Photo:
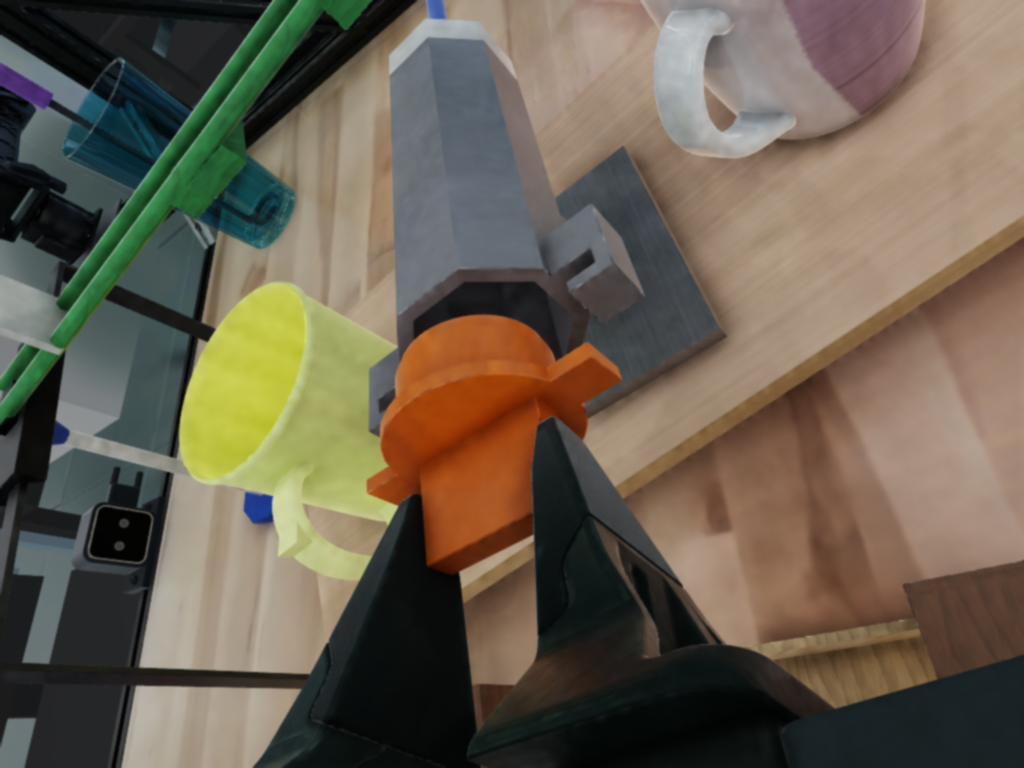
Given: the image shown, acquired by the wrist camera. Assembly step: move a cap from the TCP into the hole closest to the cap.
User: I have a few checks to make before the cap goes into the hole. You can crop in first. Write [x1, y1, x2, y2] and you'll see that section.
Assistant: [220, 140, 700, 620]
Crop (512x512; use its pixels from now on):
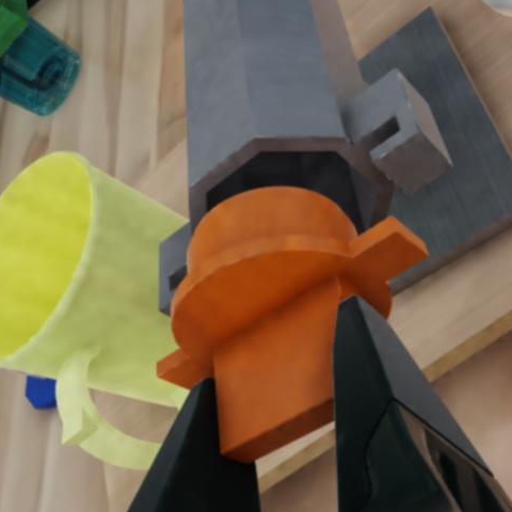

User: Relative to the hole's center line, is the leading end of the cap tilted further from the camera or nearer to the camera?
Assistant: nearer

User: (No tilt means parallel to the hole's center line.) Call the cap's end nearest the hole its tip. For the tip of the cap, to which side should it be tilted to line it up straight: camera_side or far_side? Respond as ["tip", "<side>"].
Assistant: ["tip", "far_side"]

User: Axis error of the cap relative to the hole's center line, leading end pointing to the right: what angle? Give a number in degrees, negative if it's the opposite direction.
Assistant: -1

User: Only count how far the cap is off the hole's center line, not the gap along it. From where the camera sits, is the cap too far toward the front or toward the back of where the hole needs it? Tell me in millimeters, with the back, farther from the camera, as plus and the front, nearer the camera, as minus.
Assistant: -2.8 mm

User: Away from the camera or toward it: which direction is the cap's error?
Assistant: Toward the camera.

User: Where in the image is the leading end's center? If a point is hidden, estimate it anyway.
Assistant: (271, 241)

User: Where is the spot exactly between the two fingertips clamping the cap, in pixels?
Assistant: (291, 356)

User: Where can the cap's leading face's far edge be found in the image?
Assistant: (279, 288)

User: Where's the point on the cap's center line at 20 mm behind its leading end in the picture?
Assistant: (282, 313)

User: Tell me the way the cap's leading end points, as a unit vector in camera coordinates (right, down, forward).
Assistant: [-0.15, -0.77, 0.62]

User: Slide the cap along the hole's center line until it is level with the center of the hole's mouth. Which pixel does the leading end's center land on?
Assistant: (267, 211)
